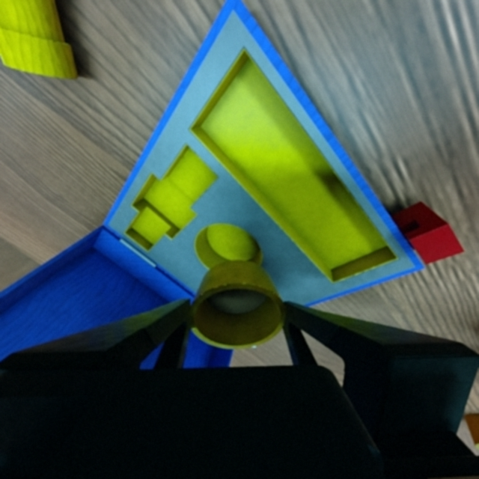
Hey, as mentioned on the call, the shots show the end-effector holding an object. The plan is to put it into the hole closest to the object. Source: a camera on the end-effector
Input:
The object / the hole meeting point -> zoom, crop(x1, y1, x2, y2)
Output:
crop(150, 170, 320, 340)
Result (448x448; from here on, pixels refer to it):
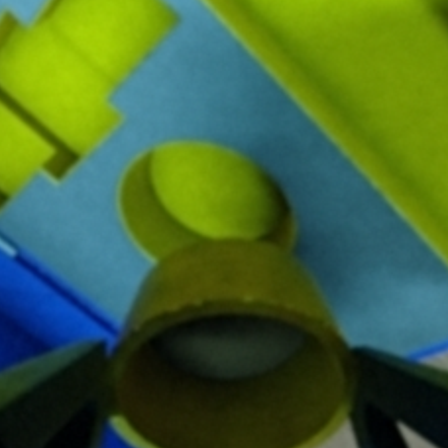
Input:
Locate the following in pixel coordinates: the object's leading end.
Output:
x=228, y=312
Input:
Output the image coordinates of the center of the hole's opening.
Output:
x=204, y=222
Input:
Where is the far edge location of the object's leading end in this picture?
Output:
x=205, y=374
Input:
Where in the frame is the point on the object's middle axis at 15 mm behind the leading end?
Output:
x=229, y=357
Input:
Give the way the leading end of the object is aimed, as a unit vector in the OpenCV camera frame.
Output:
[-0.04, -0.50, 0.86]
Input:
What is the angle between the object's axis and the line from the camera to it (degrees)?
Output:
44.3°
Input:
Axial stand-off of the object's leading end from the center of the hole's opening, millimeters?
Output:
30.9 mm
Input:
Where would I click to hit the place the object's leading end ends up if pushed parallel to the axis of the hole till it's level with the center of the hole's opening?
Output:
x=252, y=236
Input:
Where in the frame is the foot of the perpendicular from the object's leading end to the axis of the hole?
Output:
x=172, y=295
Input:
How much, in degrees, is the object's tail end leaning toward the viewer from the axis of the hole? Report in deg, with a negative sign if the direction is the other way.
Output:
10.4
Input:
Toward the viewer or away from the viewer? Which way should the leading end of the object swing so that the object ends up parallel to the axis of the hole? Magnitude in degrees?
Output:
toward, 10.4°
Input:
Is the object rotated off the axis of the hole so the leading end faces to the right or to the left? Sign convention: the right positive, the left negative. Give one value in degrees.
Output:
-13.3
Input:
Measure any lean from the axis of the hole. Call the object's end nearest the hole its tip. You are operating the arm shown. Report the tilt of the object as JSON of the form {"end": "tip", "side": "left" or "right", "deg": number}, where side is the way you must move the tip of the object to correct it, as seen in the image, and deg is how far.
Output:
{"end": "tip", "side": "right", "deg": 13.3}
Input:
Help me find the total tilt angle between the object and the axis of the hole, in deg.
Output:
16.8°
